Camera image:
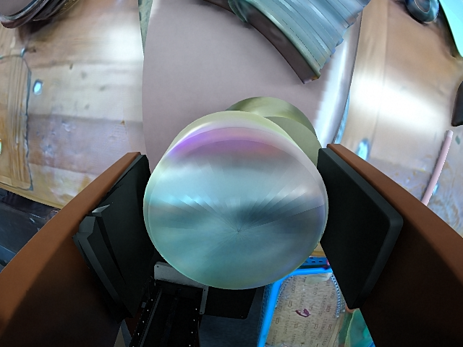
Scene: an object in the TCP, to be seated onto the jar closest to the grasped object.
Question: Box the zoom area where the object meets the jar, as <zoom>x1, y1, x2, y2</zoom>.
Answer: <zoom>110, 30, 380, 300</zoom>
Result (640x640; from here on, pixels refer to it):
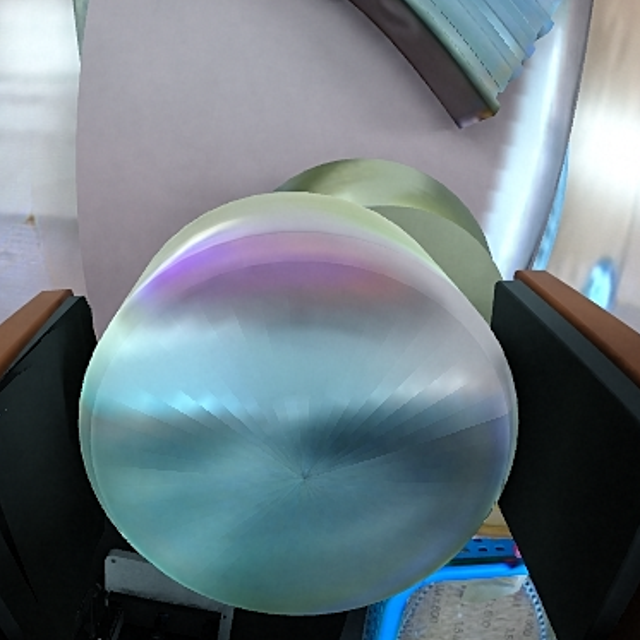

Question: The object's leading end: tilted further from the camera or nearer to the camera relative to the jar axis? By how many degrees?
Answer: Nearer, 9°

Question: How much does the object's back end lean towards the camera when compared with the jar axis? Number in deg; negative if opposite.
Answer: -9
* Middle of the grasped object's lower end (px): [294, 374]
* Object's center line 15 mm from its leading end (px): [298, 436]
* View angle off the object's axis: 27°
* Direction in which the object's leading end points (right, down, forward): [-0.02, -0.40, 0.92]
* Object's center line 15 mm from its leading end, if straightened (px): [294, 417]
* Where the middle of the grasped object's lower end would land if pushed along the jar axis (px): [294, 353]
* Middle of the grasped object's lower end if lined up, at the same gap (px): [407, 347]
